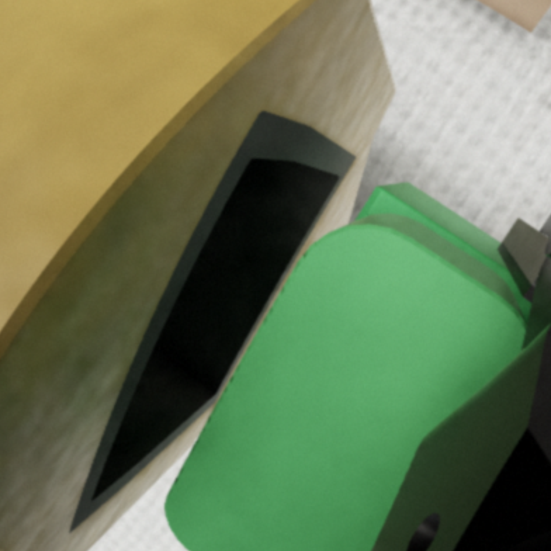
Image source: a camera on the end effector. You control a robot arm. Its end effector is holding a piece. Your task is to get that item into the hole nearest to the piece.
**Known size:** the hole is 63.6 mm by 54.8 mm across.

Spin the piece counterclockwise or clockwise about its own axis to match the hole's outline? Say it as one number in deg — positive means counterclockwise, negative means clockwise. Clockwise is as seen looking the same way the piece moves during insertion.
-5
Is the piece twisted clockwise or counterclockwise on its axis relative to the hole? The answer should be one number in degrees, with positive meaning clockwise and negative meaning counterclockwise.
-5
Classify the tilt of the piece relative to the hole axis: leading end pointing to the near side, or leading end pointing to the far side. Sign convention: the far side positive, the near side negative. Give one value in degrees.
1
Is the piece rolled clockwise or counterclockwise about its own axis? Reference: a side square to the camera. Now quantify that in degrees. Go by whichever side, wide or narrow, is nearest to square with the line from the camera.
27 degrees counterclockwise
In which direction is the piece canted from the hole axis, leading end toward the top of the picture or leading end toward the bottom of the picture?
up
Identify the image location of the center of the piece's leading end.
(288, 335)
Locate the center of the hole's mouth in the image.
(225, 319)
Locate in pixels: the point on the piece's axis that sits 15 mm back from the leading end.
(360, 383)
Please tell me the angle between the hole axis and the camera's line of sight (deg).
77
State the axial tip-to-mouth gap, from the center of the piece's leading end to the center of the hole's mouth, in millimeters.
11.5
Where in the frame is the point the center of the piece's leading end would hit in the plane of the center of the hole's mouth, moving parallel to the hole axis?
(234, 298)
